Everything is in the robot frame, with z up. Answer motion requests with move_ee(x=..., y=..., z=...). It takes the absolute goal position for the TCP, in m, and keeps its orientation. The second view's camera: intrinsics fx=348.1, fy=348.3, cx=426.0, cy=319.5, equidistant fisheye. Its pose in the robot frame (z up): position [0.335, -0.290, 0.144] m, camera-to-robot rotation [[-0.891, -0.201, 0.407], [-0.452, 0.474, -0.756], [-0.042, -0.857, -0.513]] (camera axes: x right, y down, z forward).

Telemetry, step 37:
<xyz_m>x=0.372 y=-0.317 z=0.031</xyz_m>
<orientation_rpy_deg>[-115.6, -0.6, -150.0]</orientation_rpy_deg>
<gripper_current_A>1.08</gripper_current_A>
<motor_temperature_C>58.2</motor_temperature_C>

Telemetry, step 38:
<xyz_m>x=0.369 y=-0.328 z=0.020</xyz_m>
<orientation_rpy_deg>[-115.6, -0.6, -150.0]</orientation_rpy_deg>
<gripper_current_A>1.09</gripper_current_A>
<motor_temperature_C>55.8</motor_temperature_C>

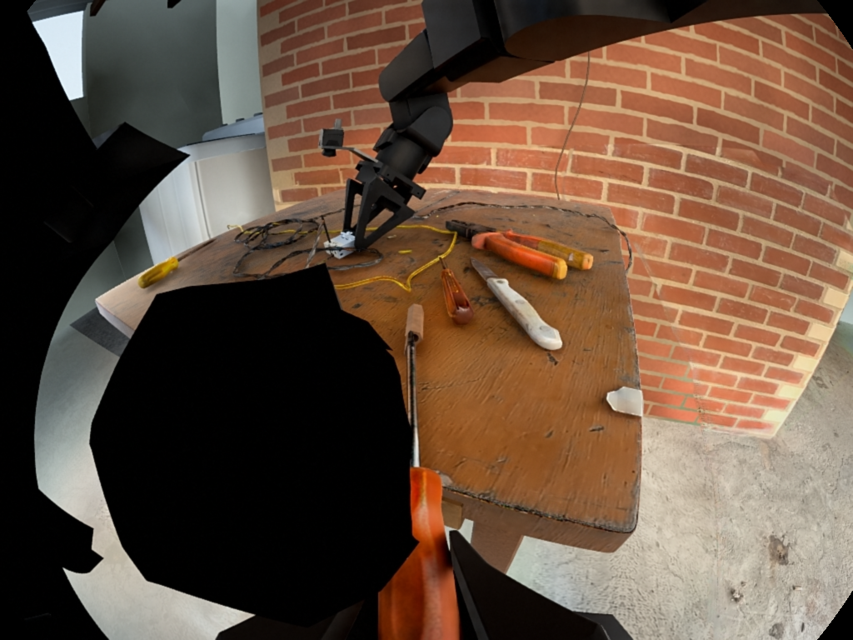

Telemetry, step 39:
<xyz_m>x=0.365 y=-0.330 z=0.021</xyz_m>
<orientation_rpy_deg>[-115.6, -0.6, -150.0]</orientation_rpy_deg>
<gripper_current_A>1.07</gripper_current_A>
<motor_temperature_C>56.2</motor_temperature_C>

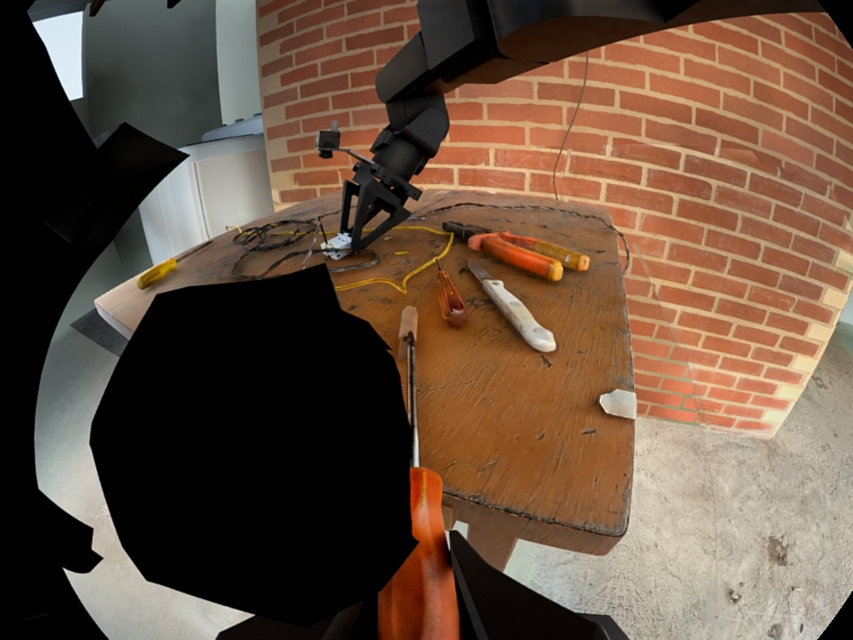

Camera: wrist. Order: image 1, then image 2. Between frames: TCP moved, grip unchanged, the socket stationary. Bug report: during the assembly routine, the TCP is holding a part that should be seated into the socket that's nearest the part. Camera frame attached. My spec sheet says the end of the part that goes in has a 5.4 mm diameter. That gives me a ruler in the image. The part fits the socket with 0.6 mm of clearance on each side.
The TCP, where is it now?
x=0.365 y=-0.330 z=0.021
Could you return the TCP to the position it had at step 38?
move_ee(x=0.369, y=-0.328, z=0.020)
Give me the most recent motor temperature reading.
56.2 C
